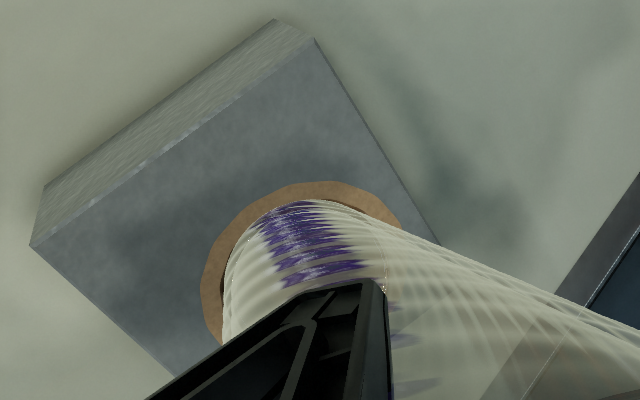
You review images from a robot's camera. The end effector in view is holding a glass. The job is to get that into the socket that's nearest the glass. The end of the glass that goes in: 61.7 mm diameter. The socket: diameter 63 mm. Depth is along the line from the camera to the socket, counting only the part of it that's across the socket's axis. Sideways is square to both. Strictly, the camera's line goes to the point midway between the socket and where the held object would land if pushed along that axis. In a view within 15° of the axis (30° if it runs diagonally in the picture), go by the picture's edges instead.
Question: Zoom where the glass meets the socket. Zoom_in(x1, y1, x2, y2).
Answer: zoom_in(140, 30, 510, 400)
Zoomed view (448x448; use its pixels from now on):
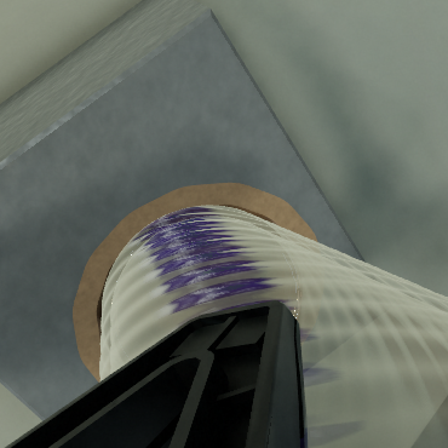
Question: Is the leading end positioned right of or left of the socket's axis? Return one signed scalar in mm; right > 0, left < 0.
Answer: -0.1
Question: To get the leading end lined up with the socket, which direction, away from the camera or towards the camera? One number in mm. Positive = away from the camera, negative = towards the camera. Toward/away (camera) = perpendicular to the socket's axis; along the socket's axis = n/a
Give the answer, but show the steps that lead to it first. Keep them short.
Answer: Leading end at (204, 304), socket at (205, 305)
Gap along the axis ≈ 5.6 mm
Pushed straight in, it lands at (198, 294)
Its miss has a component of 12.9 px towards the camera
Scale that way ≈ 2.87 px/mm
Offset = 12.9 / 2.87 = 4.5 mm
Final answer: 4.5
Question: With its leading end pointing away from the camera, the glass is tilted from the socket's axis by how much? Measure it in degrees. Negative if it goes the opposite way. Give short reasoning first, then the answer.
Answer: Leading end at (204, 304)
10 mm back along its center line: (212, 316)
If it were straight, that would be at (215, 322)
The difference has a component of 6.2 px towards the camera
At about 3.03 px/mm, that's 6.2 / 3.03 = 2.0 mm
Its back end leans asin(2.0 / 10) = 12° that way, so its leading end points away from the camera
Final answer: 12
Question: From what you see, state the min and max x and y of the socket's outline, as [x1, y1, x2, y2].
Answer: [98, 205, 305, 395]
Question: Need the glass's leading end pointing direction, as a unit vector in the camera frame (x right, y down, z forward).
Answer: [-0.23, -0.20, 0.95]
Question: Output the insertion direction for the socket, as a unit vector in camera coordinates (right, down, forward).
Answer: [-0.31, -0.38, 0.87]
